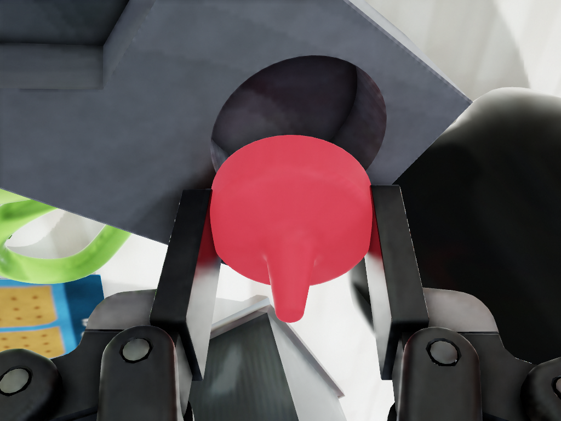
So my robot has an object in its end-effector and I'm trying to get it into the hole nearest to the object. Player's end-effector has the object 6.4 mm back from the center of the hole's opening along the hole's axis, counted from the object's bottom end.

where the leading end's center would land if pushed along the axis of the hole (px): (284, 185)

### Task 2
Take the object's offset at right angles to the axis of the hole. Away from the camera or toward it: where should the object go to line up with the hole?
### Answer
Toward it

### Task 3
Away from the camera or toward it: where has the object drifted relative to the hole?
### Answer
Away from it
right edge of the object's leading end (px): (370, 181)

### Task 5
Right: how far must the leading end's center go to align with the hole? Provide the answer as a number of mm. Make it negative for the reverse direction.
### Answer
8

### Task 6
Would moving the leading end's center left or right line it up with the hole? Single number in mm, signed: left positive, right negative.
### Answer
-8
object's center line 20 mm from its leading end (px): (290, 262)
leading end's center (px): (291, 201)
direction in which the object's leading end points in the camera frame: [0.03, -0.68, 0.73]

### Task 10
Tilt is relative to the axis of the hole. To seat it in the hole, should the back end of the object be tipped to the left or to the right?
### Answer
right
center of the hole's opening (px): (301, 141)
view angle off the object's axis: 42 deg
